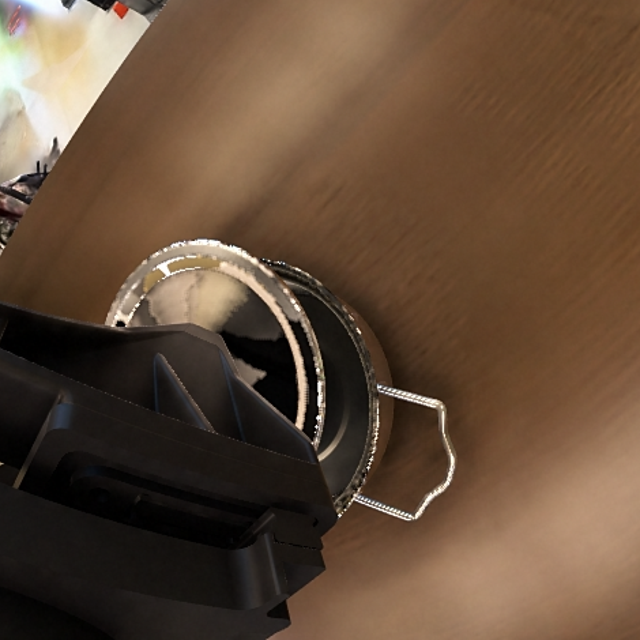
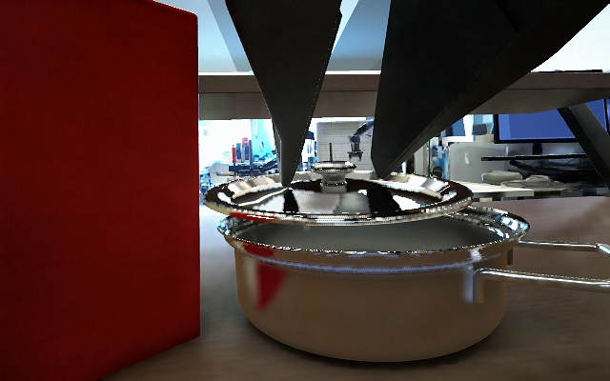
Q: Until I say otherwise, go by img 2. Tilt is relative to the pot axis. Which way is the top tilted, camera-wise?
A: Toward the camera.
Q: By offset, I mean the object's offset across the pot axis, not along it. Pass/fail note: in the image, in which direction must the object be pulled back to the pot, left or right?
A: Right
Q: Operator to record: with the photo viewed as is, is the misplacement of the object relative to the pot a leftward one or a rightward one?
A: Leftward
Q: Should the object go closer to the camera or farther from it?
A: Closer
